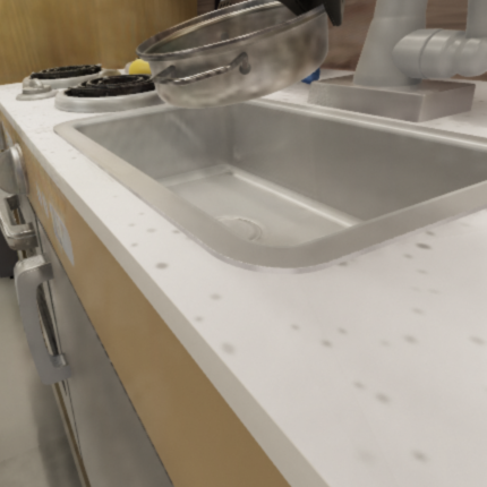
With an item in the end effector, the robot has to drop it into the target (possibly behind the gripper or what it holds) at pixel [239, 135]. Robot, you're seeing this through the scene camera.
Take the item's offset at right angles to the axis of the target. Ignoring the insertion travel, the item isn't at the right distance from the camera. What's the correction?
Move it farther from the camera.
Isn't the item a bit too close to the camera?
Yes
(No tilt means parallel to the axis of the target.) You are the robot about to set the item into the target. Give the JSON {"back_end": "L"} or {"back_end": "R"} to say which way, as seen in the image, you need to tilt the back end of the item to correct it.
{"back_end": "R"}
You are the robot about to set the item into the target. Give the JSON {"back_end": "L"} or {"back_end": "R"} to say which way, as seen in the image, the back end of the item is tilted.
{"back_end": "L"}
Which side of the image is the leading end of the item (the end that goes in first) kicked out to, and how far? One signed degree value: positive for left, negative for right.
-11°
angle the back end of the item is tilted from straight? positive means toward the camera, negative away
+8°
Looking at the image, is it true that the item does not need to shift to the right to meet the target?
No
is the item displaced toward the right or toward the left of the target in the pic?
toward the left
